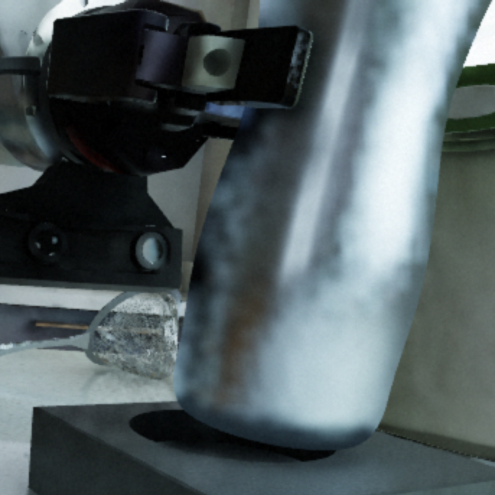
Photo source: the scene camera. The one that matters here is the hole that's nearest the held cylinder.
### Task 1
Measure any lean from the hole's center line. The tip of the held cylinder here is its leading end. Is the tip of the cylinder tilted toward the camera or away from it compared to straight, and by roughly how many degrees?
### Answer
Away from the camera, 4°

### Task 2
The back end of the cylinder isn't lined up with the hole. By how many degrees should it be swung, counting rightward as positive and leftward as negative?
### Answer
-4°

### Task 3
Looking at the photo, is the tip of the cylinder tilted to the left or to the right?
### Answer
To the left.

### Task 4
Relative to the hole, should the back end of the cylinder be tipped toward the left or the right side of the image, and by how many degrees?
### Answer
Toward the left side, 4 degrees

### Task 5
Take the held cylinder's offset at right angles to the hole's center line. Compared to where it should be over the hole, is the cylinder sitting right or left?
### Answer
right

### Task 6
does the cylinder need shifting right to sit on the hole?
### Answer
no
